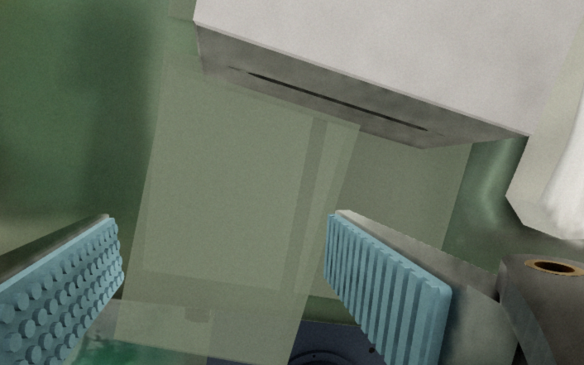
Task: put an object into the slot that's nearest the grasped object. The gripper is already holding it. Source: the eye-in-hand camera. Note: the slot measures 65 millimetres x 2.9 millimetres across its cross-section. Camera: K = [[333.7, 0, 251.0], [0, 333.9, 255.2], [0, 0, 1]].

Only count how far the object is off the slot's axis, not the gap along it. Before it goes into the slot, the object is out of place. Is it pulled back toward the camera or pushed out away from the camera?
Pulled back

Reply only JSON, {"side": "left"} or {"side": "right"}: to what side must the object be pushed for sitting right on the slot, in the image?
{"side": "right"}

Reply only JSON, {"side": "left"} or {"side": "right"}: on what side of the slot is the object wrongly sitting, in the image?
{"side": "left"}

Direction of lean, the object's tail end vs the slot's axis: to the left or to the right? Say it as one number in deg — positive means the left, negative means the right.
-0.2

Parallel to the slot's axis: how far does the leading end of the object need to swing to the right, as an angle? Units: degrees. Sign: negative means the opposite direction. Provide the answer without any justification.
0.2

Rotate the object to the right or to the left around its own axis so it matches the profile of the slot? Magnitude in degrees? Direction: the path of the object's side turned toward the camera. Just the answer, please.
Left, 1.1°

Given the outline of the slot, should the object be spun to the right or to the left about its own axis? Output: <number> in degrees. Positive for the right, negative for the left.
-1.1

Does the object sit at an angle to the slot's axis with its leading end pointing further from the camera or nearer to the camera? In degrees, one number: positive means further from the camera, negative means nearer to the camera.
1.8

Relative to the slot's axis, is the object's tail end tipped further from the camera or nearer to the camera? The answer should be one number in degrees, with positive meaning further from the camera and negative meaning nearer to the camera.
-1.8

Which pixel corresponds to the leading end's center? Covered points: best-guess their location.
(269, 95)

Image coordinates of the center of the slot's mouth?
(342, 103)

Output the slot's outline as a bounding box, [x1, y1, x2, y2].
[246, 72, 430, 131]

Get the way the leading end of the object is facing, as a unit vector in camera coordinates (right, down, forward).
[0.26, -0.95, -0.17]

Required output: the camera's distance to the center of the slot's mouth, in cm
12.3 cm

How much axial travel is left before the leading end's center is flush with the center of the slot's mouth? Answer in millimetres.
4.7 mm

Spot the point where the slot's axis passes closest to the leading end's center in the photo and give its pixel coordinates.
(337, 117)

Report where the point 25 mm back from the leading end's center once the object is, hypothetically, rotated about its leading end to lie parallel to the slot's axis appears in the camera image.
(249, 174)

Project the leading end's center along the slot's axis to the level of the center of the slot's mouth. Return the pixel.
(273, 80)
